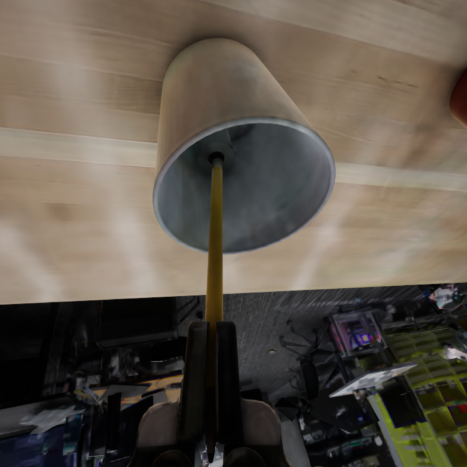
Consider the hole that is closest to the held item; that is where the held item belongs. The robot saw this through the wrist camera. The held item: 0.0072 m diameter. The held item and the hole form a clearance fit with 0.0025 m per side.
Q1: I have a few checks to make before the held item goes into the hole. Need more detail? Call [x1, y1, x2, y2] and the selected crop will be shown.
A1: [160, 120, 260, 220]
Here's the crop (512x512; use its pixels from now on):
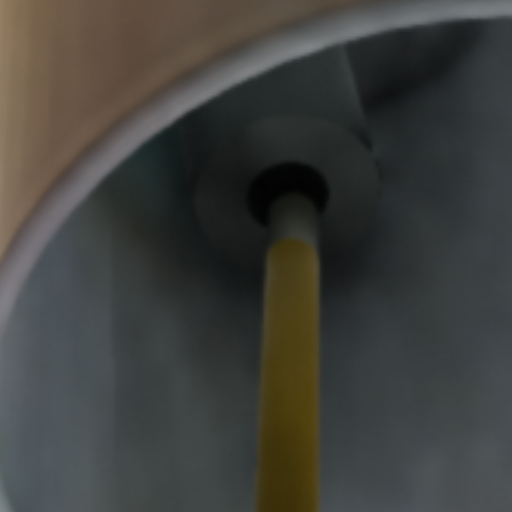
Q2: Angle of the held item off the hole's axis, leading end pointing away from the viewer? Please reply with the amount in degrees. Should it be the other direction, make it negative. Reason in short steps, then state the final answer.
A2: Leading end at (293, 209)
50 mm back along its center line: (289, 409)
If it were straight, that would be at (350, 457)
The difference has a component of 53.3 px toward the viewer
At about 5.69 px/mm, that's 53.3 / 5.69 = 9.4 mm
Its tail end leans asin(9.4 / 50) = 11° that way, so its leading end points away from the viewer
Final answer: 11
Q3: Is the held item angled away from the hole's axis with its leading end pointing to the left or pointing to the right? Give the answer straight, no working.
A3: Right
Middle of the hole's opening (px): (287, 197)
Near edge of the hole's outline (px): (280, 163)
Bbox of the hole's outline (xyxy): [246, 162, 328, 231]
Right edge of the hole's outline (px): (328, 188)
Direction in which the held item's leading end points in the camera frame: [-0.03, -0.67, 0.74]
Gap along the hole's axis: 3.6 mm
